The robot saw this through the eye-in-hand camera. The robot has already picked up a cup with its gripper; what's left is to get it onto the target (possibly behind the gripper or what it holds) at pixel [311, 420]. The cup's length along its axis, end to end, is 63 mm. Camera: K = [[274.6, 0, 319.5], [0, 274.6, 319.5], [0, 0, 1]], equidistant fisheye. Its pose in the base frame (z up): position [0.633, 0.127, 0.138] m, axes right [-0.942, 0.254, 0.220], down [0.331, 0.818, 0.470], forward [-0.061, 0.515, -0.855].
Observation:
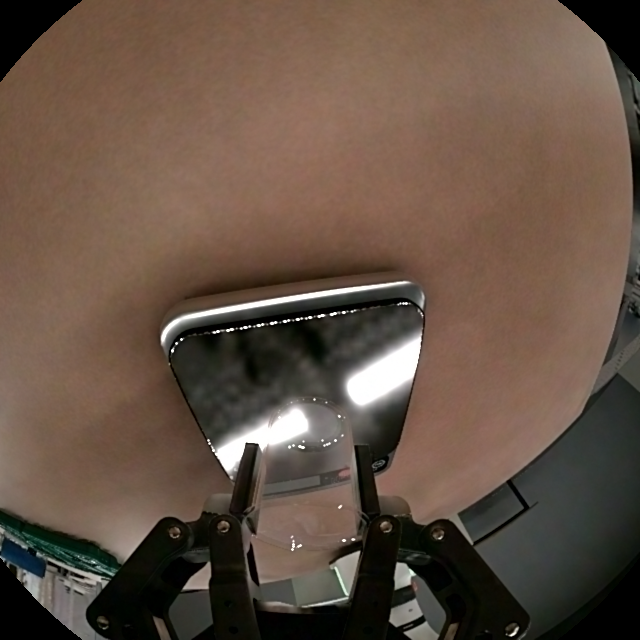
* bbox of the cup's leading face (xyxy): [272, 395, 347, 447]
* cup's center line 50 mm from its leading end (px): x=306, y=505
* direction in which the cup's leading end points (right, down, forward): [0.01, -0.40, 0.92]
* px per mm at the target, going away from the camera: 1.0
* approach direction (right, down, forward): [-0.22, -0.47, 0.85]
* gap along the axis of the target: 15.8 mm
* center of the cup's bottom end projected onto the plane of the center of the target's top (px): x=304, y=403
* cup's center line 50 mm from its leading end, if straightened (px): x=333, y=506
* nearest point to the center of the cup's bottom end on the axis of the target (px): x=316, y=439
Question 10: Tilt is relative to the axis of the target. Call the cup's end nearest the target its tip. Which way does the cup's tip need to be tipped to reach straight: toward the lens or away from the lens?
Toward the lens, by 7°.
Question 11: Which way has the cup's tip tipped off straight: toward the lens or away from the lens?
Away from the lens, by 7°.
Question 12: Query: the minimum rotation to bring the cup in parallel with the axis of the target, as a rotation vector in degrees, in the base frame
[-8, -11, 0]
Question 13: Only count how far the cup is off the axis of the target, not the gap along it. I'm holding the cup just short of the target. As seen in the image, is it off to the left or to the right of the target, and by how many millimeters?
To the left, 1.1 mm
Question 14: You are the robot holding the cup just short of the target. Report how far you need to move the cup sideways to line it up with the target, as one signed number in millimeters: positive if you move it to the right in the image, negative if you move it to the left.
+1.1 mm
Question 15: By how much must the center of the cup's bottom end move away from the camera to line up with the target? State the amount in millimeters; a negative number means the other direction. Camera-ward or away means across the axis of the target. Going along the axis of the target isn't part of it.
16.1
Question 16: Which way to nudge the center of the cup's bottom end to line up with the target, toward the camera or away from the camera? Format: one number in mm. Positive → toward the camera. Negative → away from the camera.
-16.1
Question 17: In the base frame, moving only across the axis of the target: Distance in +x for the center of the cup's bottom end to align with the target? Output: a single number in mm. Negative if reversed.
0.9
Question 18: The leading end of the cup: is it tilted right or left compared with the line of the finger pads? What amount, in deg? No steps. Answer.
right, 1 deg
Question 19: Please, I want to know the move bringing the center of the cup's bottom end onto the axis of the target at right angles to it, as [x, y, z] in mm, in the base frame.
[0.9, 16.1, 0.0]
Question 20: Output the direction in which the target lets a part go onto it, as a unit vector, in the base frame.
[0.00, 0.00, -1.00]
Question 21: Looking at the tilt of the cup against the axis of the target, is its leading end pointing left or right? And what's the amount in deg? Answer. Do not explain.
right, 12 deg
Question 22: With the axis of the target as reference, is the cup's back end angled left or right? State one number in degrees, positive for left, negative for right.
12
